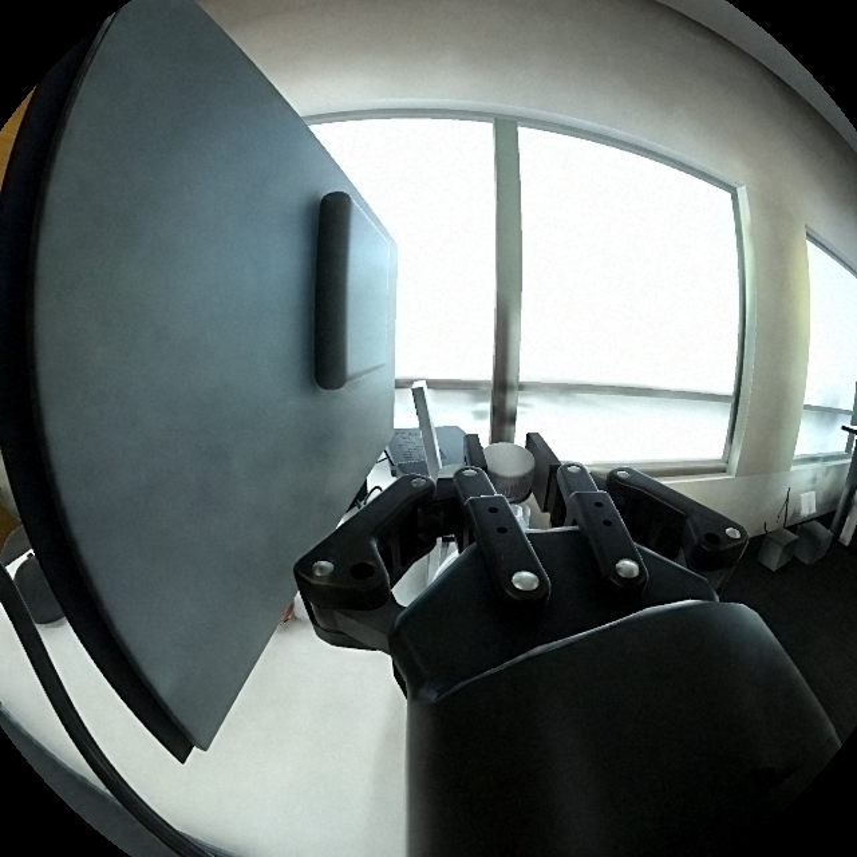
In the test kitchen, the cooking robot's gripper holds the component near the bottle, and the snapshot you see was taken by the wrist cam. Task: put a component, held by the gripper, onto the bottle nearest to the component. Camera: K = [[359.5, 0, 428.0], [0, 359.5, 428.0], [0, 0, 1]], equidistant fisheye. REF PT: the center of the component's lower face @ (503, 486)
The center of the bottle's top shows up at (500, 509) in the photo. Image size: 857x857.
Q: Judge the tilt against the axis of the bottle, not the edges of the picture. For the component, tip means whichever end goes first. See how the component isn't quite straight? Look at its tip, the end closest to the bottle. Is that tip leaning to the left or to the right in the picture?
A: Left
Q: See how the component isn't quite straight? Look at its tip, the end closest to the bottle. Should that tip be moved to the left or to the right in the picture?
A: Right
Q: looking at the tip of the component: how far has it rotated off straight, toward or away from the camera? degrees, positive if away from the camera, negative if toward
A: +18°
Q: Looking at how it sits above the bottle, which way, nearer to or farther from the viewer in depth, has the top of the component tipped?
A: Toward the viewer
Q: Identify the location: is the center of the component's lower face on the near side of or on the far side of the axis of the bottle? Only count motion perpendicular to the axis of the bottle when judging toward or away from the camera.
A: far side
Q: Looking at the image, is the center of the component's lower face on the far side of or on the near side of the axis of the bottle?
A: far side
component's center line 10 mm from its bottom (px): (505, 469)
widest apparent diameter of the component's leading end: 58 px
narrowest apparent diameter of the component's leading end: 38 px
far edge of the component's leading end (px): (505, 468)
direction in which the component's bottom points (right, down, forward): [0.01, 0.85, 0.53]
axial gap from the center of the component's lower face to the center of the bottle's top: 10 mm
